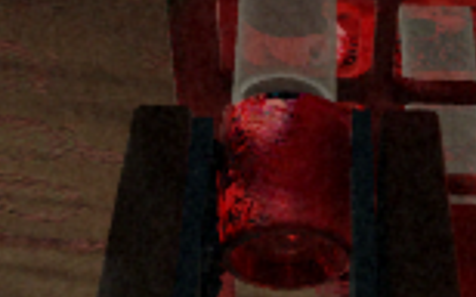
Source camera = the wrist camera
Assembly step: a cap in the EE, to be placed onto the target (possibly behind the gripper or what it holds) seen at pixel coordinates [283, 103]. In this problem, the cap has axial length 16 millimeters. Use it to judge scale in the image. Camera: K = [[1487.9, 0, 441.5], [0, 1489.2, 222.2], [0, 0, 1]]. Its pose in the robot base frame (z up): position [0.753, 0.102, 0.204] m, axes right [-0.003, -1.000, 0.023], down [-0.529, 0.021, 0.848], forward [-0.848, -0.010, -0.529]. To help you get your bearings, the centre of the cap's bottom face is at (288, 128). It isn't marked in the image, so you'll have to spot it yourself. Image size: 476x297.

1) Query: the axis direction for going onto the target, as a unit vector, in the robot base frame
[0.00, 0.00, -1.00]
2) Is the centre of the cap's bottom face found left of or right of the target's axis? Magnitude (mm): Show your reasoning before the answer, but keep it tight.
Leading end at (288, 128), target at (283, 103)
Gap along the axis ≈ 4.9 mm
Pushed straight on, it lands at (289, 92)
Its miss has a component of 5.6 px right
Scale that way ≈ 9.13 px/mm
Offset = 5.6 / 9.13 = 0.6 mm
Answer: right, 0.6 mm
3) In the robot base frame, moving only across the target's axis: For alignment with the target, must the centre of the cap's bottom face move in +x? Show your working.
Move right ≈ -0.6 mm, along [-0.11, -0.99, 0.00]
Move away from the camera ≈ 2.2 mm, along [-0.99, 0.11, 0.00]
x: -0.6 × -0.11 + 2.2 × -0.99 = -2.1 mm
Answer: no
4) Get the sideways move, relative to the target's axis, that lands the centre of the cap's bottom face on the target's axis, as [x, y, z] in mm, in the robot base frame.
[-2.1, 0.9, 0.0]
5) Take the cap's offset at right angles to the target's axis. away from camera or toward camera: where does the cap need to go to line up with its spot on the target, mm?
away from camera, 2.2 mm
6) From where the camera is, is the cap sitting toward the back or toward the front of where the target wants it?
front
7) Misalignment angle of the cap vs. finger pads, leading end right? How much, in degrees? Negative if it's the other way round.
0
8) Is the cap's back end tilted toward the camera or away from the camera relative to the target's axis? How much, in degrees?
away, 1°
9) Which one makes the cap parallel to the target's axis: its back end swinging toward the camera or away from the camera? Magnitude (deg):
toward, 1°
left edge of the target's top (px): (231, 101)
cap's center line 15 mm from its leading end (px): (285, 249)
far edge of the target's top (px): (282, 133)
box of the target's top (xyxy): [231, 72, 335, 133]
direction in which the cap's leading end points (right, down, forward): [-0.04, -0.86, 0.51]
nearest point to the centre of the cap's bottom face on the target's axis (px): (282, 139)
